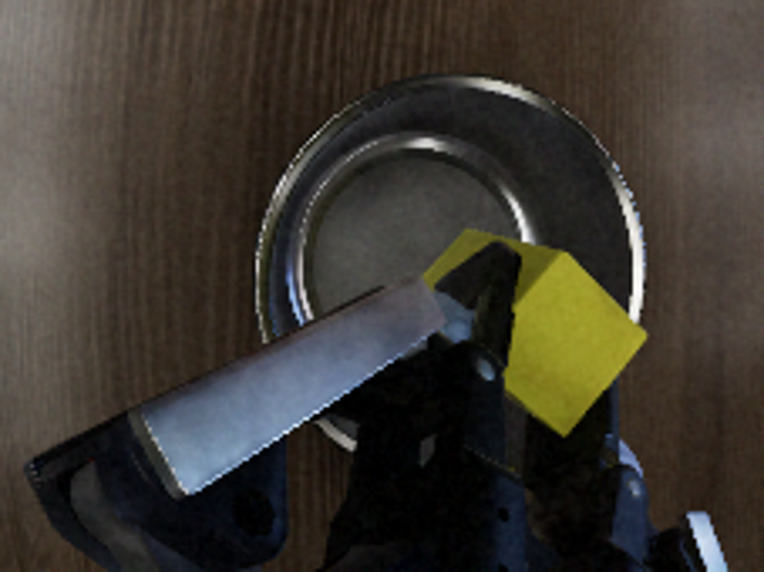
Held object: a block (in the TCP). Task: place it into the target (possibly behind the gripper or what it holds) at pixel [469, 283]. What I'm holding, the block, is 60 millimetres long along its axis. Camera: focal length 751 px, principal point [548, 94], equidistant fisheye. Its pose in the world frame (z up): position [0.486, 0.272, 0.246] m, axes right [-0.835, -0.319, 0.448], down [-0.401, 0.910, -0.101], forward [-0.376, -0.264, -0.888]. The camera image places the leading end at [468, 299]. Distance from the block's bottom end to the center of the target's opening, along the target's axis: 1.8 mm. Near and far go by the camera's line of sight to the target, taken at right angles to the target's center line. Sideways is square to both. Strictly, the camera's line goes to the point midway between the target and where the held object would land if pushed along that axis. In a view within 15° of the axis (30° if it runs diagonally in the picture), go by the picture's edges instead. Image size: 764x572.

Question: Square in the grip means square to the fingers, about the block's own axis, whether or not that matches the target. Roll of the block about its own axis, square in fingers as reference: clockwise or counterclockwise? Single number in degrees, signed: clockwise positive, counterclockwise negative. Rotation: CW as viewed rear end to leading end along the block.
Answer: +1

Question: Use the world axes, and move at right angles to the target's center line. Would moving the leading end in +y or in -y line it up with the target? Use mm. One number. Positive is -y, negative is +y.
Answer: +4.5

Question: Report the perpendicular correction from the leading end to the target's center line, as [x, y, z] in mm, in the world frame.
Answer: [0.6, -4.5, 0.0]

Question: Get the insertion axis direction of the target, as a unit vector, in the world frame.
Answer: [0.00, 0.00, -1.00]

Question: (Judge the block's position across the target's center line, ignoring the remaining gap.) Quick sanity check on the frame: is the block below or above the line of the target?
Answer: Below

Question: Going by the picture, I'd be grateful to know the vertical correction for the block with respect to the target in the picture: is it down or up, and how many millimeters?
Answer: Up, 4.4 mm
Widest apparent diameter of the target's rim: 392 px
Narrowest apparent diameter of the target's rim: 371 px
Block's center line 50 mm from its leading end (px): [547, 336]
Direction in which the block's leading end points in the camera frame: [-0.44, 0.09, 0.89]
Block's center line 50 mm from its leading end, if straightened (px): [549, 332]
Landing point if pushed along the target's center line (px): [466, 298]
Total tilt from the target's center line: 1°
